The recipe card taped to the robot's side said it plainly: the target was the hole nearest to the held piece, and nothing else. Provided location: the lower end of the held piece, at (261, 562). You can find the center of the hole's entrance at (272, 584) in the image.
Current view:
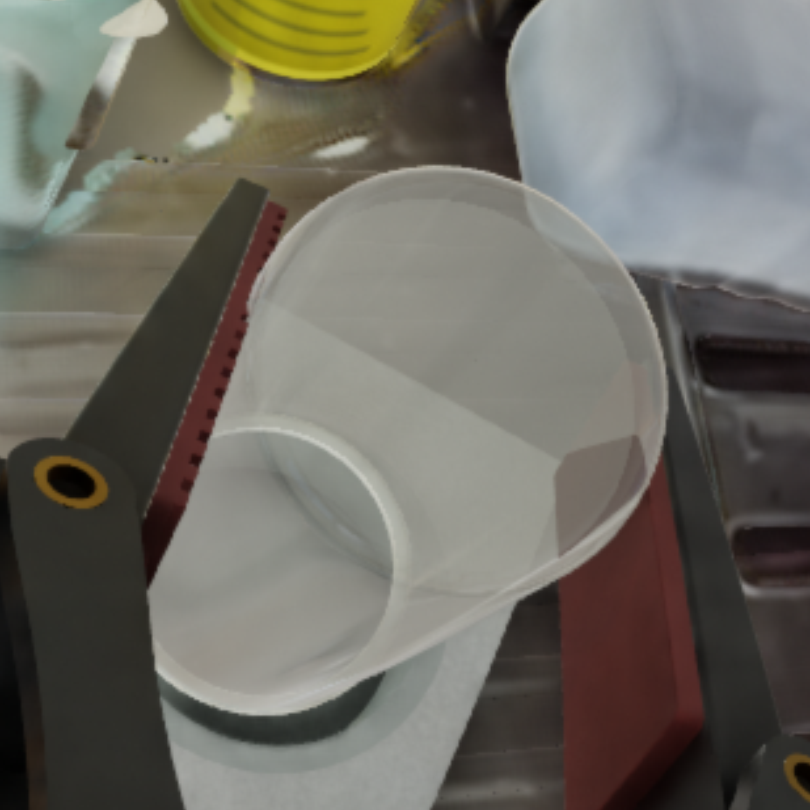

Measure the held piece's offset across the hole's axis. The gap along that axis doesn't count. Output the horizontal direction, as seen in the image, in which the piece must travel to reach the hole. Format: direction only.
right
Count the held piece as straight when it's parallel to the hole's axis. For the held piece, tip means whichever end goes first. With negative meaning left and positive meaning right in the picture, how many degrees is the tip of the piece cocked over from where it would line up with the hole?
4°
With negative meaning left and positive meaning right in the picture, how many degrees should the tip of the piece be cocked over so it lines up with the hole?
-4°
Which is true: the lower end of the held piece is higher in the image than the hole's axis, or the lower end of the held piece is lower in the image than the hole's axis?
Higher
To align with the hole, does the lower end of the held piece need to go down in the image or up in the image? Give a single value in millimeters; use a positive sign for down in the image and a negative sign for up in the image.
3.0
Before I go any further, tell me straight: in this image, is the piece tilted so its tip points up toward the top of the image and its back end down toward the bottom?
Yes
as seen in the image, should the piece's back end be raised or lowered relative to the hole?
it should be raised.
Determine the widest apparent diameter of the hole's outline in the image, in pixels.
324 px
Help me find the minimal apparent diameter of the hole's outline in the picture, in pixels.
301 px
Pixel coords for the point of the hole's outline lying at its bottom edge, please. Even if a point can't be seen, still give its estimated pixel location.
(275, 746)
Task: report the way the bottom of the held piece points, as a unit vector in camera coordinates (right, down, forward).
[-0.13, 0.29, 0.95]
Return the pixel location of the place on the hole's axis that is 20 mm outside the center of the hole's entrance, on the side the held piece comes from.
(299, 556)
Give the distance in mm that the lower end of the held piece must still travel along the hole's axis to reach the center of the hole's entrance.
4.9 mm
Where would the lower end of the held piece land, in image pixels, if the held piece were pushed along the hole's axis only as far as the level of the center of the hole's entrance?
(255, 569)
